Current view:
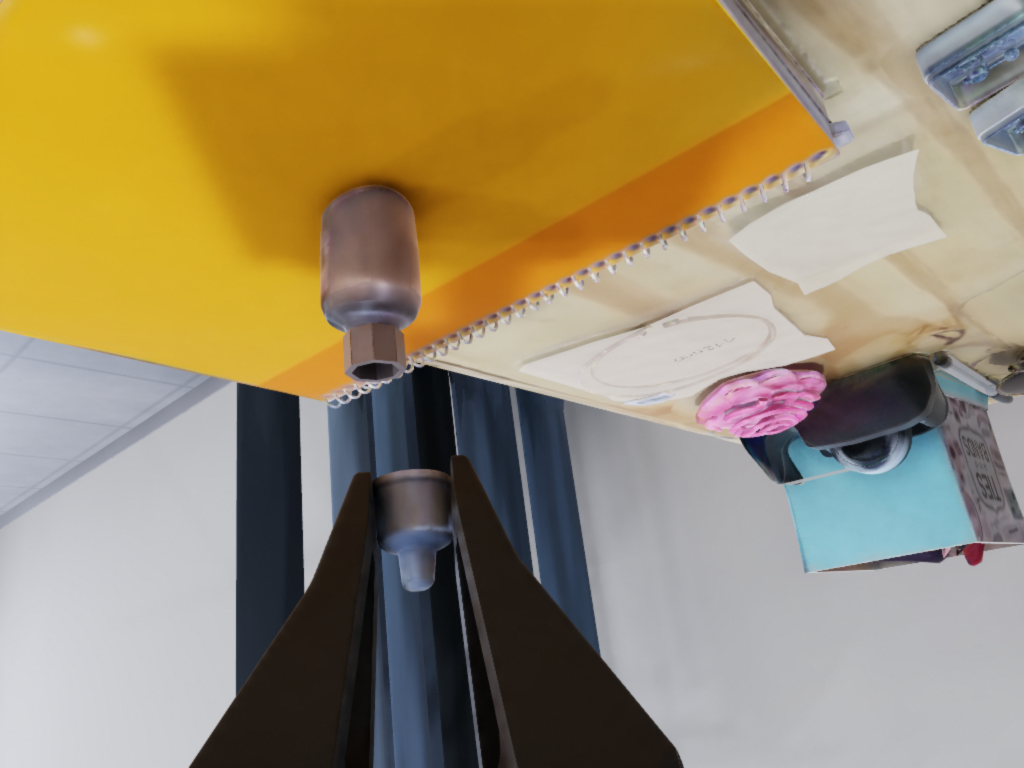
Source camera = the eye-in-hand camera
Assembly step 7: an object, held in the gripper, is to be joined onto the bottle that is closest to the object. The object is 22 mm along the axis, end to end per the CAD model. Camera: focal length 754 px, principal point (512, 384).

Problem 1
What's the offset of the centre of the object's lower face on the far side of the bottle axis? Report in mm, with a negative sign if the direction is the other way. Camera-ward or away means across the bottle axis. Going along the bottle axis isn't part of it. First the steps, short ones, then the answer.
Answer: Leading end at (411, 483), bottle at (375, 371)
Gap along the axis ≈ 23.0 mm
Pushed straight on, it lands at (403, 380)
Its miss has a component of 11.1 px away from the camera
Scale that way ≈ 1.71 px/mm
Offset = 11.1 / 1.71 = 6.5 mm
Final answer: 6.5

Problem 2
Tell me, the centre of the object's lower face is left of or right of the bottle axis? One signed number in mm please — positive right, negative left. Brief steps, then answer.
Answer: Leading end at (411, 483), bottle at (375, 371)
Gap along the axis ≈ 23.0 mm
Pushed straight on, it lands at (403, 380)
Its miss has a component of 26.6 px right
Scale that way ≈ 4.71 px/mm
Offset = 26.6 / 4.71 = 5.6 mm
Final answer: 5.6

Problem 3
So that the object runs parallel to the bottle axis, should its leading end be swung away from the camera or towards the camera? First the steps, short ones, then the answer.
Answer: If it were straight, the object would be seen about 77° from end-on
It's seen about 69° from end-on
Its tail end leans 77 - 69 = 8° towards the camera, so its leading end points away from the camera
Final answer: Towards

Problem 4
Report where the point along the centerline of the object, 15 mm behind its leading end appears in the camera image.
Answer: (415, 553)

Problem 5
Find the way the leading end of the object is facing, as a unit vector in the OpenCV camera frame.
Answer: [-0.13, -0.88, 0.46]

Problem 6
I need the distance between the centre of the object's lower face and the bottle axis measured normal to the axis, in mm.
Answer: 8.6
